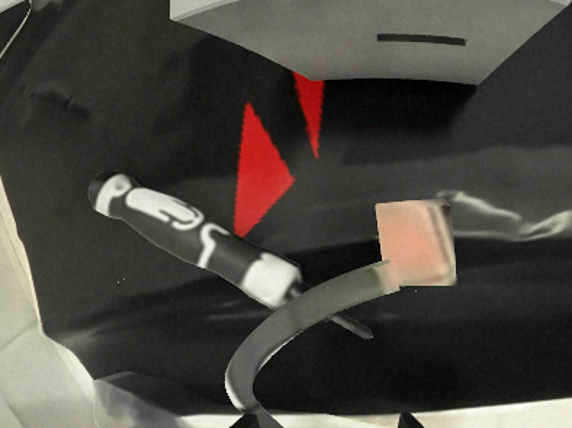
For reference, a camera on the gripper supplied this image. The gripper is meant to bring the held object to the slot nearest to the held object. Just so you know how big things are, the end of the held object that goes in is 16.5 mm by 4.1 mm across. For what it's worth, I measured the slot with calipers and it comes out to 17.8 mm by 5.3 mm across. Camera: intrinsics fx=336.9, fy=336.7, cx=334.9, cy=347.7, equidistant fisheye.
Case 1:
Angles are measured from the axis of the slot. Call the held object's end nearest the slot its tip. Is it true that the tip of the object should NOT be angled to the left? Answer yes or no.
no
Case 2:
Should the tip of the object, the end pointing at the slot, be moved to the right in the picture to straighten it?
No
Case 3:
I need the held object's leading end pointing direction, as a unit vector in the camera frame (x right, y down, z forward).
[-0.02, -0.75, -0.67]
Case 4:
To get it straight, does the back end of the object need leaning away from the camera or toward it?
Toward the camera
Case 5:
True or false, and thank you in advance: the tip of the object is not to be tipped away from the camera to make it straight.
False
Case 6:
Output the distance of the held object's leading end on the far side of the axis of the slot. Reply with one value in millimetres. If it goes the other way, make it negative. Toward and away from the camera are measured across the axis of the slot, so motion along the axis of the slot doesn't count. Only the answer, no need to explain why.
-4.2
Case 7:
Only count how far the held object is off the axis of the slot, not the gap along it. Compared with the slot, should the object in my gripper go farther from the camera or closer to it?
It should go farther from the camera.
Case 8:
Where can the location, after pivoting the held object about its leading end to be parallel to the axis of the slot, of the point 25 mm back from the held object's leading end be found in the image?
x=409, y=312
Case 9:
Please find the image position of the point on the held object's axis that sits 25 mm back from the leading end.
x=407, y=304
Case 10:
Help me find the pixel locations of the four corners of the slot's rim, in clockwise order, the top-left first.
x=373, y=33, x=469, y=39, x=465, y=46, x=377, y=41
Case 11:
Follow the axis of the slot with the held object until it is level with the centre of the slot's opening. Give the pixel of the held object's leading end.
x=420, y=32
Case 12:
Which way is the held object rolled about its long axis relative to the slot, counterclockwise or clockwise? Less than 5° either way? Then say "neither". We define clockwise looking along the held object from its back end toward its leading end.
Clockwise
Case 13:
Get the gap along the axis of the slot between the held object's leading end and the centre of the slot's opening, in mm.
34.1
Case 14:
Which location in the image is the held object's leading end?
x=418, y=199
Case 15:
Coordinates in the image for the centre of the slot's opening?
x=421, y=38
